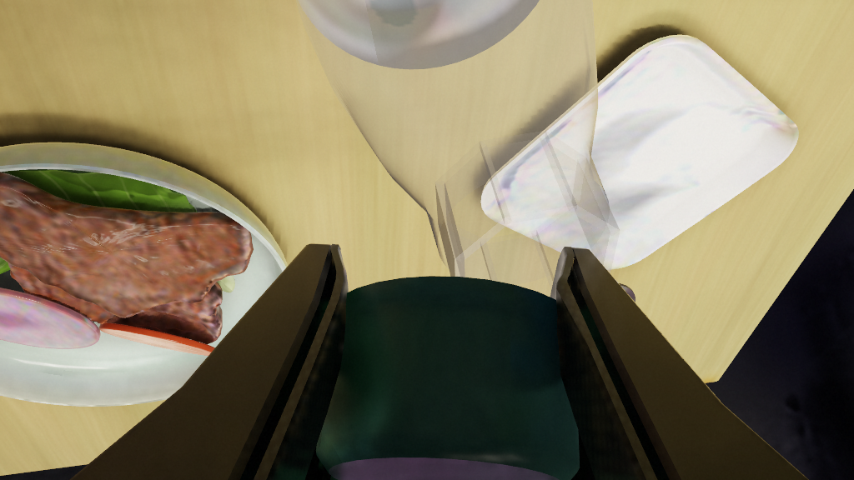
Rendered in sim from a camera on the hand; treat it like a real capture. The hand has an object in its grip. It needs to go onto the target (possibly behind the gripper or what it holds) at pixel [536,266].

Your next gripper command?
Tilt the object's tail end 16° to the right and 10° toward the viewer, pivoting on its leading end. Shift the object 0.0131 m to the right and 0.0063 m away from the viewer. Then slide it straight on.
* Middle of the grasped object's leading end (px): (452, 329)
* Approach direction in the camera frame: [-0.17, -0.75, 0.64]
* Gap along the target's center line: 0.0104 m
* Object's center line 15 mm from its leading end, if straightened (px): (477, 438)
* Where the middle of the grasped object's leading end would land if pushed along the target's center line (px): (438, 266)
